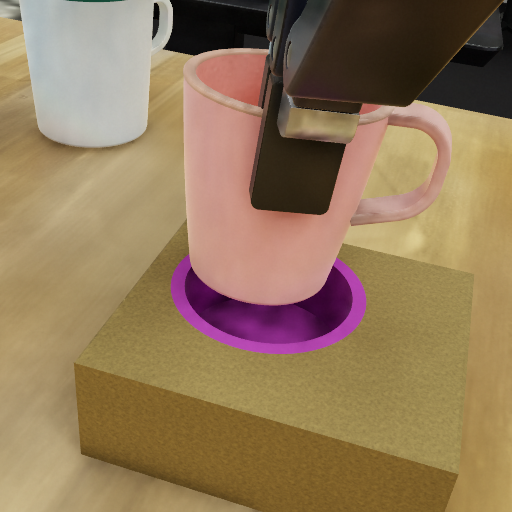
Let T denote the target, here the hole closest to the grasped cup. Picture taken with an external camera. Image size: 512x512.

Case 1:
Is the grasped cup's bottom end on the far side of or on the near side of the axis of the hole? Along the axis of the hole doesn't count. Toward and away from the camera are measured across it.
far side
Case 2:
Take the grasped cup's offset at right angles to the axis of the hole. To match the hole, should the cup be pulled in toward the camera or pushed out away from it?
Pulled in
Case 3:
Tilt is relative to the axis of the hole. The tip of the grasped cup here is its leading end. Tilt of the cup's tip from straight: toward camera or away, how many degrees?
Toward, 3°
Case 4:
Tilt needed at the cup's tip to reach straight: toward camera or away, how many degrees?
Away, 3°
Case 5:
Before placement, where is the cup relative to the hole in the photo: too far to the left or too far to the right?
It's too far to the left.
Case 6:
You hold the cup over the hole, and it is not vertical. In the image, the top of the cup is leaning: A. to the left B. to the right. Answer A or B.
B
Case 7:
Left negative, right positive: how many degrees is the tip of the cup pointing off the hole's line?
-3°
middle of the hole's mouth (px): (268, 287)
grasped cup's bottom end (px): (258, 267)
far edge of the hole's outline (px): (273, 242)
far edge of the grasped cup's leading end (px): (262, 234)
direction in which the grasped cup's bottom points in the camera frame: [-0.14, 0.85, 0.51]
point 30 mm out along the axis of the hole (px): (277, 213)
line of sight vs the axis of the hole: 54°
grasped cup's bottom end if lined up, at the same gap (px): (270, 274)
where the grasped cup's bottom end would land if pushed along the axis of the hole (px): (256, 280)
